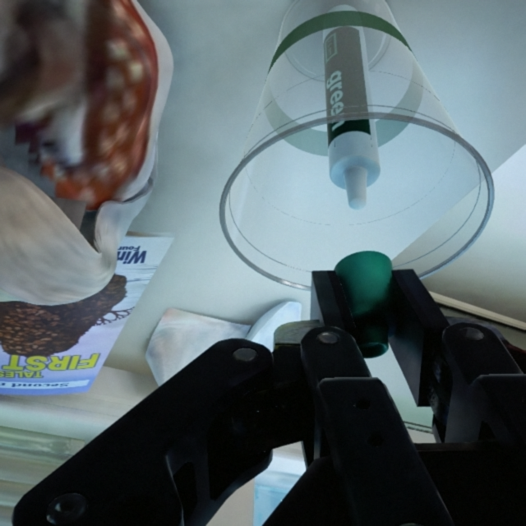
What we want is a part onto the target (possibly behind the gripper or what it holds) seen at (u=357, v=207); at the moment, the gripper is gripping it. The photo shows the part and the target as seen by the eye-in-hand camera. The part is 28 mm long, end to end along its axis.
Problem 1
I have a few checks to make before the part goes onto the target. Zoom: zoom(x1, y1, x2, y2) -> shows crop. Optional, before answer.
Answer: zoom(250, 140, 500, 390)
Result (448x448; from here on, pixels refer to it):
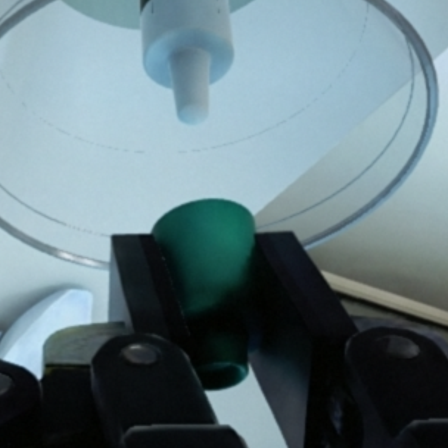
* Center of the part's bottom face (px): (201, 227)
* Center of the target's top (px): (193, 120)
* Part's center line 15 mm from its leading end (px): (208, 305)
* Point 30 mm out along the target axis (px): (206, 252)
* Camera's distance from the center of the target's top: 19.9 cm
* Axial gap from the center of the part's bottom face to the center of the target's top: 29.8 mm
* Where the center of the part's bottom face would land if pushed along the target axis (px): (188, 95)
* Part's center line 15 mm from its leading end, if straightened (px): (208, 304)

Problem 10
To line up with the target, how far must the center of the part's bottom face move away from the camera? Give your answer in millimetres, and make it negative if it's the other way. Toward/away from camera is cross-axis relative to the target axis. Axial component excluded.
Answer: 7.1

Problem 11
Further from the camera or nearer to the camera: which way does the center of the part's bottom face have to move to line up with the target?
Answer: Further

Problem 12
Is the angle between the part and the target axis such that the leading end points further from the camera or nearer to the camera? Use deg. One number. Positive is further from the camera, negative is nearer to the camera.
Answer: -1
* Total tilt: 1 degree
